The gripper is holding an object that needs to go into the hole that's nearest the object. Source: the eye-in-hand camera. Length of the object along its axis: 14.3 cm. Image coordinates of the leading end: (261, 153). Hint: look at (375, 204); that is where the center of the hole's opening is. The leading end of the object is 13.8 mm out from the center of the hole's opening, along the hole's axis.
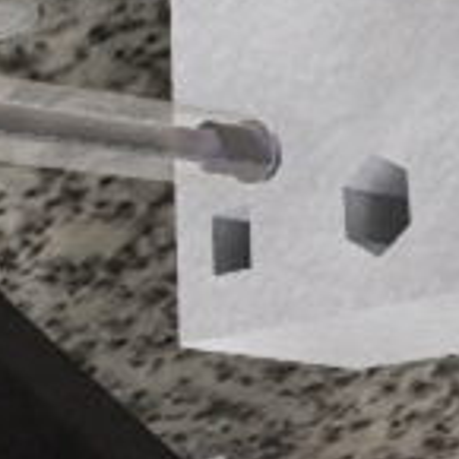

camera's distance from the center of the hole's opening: 21.4 cm
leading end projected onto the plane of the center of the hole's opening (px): (362, 171)
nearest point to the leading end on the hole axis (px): (274, 186)

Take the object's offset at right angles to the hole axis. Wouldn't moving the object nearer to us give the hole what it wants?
Yes

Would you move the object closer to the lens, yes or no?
Yes

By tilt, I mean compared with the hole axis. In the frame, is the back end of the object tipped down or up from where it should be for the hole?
down

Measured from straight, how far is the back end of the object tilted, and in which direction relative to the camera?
10°, toward the camera

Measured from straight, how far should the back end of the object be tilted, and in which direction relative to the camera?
10°, away from the camera
